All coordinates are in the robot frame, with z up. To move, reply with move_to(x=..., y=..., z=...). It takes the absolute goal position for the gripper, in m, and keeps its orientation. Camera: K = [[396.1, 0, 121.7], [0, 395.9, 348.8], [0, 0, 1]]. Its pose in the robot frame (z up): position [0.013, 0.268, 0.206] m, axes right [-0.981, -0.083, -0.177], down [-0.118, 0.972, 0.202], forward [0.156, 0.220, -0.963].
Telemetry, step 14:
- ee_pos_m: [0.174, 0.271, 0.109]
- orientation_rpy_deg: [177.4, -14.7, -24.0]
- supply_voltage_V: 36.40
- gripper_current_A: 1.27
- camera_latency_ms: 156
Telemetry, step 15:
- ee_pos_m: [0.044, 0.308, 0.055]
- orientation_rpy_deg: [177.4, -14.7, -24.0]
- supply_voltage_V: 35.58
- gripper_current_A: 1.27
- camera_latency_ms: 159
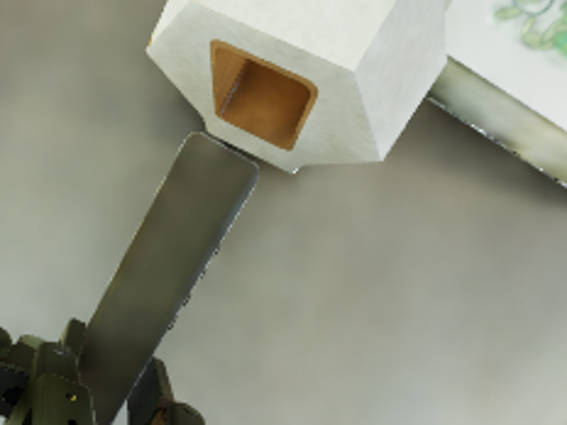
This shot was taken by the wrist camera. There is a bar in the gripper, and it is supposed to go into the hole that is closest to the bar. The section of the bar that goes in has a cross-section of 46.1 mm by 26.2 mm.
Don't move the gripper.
move_to(x=0.044, y=0.308, z=0.055)
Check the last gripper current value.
1.27 A
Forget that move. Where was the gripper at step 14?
[0.174, 0.271, 0.109]
